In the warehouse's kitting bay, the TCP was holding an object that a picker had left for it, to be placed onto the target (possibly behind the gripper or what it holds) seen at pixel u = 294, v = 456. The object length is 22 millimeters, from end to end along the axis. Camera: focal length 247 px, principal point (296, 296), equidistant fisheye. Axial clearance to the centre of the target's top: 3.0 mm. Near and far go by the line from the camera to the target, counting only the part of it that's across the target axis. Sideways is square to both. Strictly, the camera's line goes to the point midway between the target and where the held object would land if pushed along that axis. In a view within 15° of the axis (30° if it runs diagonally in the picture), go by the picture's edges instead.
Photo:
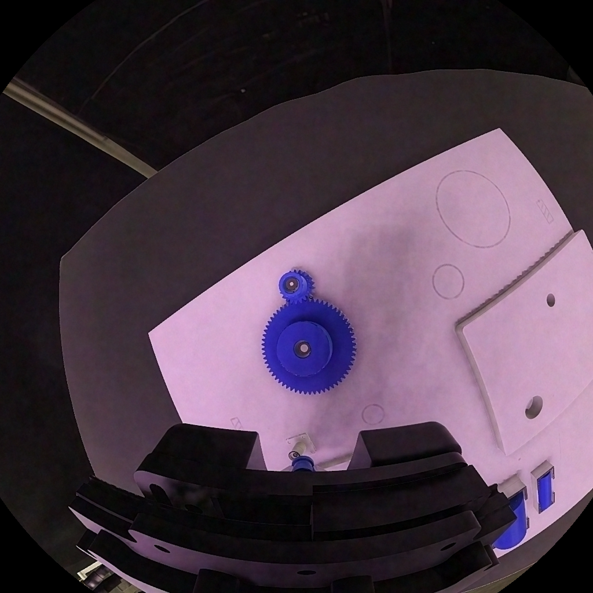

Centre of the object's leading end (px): (302, 464)
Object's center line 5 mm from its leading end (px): (302, 468)
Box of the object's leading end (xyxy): [291, 455, 314, 472]
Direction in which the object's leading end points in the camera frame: [0.02, 0.09, 1.00]
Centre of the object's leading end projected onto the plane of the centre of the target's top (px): (304, 461)
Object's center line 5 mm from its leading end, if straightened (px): (300, 467)

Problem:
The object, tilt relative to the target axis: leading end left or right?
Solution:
Left

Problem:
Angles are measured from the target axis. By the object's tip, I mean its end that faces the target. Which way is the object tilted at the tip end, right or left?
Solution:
Left

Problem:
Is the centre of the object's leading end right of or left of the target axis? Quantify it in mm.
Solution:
Right, 7.6 mm
